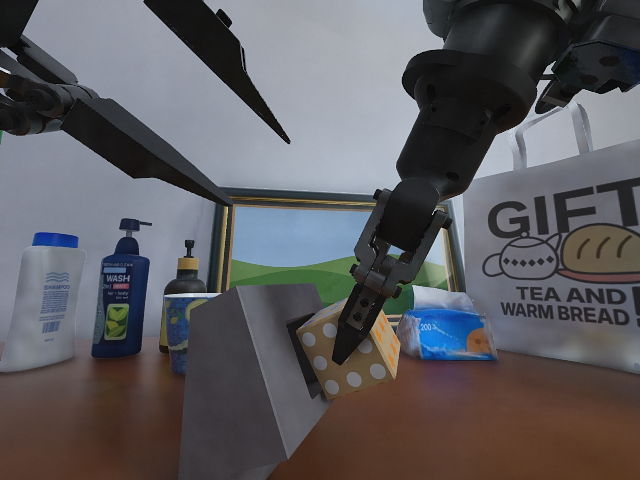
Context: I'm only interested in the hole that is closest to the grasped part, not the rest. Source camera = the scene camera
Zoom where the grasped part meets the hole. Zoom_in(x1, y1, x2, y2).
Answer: zoom_in(230, 260, 420, 450)
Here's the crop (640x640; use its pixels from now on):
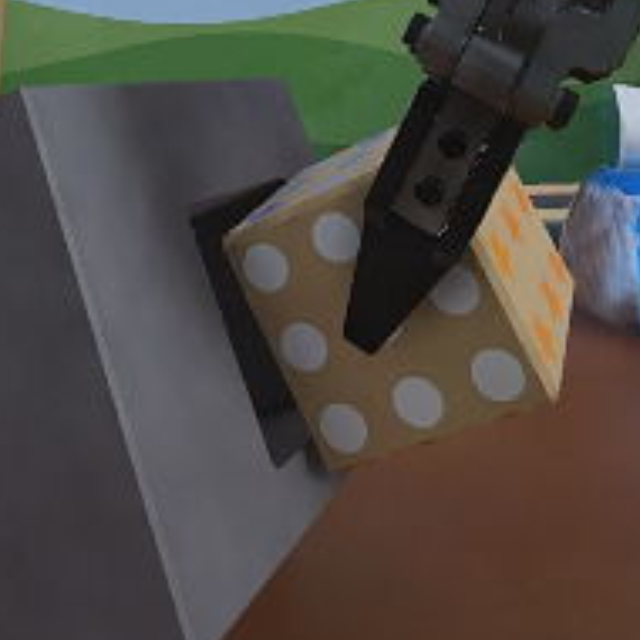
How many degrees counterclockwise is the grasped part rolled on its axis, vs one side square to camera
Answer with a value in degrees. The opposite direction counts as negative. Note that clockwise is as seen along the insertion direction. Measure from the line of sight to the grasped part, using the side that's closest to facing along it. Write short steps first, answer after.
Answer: Across its leading end, its midline runs from (262, 203) to (363, 410)
Square to the camera, that would run from (274, 197) to (352, 423)
So it's rolled about 15° counterclockwise
Final answer: 15
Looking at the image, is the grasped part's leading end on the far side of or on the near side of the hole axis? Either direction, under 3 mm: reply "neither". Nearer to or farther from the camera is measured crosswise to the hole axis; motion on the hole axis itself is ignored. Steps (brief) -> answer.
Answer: Leading end at (311, 305), hole at (281, 301)
Gap along the axis ≈ 3.2 mm
Pushed straight in, it lands at (300, 309)
Its miss has a component of 16.3 px to the far side
Scale that way ≈ 1.92 px/mm
Offset = 16.3 / 1.92 = 8.5 mm
Final answer: far side
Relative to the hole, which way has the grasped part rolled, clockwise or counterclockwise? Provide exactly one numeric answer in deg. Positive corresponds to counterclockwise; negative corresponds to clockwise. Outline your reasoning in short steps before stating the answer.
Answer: Across its leading end, its midline runs from (262, 203) to (363, 410)
Matched to the hole, that would run from (270, 198) to (356, 419)
So it's rolled about 10° counterclockwise
Final answer: 10
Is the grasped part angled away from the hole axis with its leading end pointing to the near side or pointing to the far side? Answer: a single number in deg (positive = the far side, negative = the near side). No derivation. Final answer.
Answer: 3
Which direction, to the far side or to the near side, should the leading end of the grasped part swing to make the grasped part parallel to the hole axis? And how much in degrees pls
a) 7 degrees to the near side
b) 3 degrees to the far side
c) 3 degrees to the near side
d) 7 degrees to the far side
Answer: c
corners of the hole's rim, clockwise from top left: (184, 206), (284, 176), (363, 382), (275, 474)
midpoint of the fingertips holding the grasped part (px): (387, 297)
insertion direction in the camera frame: [-0.85, 0.45, 0.29]
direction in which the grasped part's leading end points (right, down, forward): [-0.82, 0.47, 0.32]
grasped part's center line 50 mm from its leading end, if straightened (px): (503, 231)
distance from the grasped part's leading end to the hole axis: 9.0 mm
